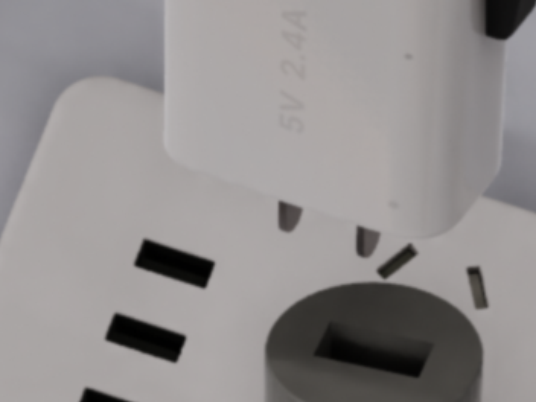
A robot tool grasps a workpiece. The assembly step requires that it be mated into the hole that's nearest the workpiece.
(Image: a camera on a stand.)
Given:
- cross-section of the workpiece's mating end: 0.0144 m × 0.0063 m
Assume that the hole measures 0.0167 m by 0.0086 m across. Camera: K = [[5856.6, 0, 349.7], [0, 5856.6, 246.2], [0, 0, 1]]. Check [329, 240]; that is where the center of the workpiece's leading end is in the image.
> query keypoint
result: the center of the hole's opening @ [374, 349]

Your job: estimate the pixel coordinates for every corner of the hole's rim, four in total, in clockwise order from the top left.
[330, 321], [435, 343], [418, 378], [312, 355]

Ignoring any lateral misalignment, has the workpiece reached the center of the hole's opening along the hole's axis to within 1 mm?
No

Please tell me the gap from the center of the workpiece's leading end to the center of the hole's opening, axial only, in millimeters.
15

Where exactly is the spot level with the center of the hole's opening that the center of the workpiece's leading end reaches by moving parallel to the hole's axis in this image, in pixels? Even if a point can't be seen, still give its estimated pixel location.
[328, 316]

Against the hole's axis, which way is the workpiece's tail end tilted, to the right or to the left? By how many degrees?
1° right

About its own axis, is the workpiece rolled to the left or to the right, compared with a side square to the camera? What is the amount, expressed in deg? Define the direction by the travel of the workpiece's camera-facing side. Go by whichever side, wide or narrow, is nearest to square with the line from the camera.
25° left

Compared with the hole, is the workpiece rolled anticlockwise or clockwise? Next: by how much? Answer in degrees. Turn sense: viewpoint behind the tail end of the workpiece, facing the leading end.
9° clockwise

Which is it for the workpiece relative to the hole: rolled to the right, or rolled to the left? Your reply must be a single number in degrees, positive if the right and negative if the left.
-9

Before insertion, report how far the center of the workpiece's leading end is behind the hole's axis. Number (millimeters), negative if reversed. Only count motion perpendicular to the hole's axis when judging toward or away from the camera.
8

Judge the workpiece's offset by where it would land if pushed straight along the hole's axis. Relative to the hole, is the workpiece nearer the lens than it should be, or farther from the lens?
Farther
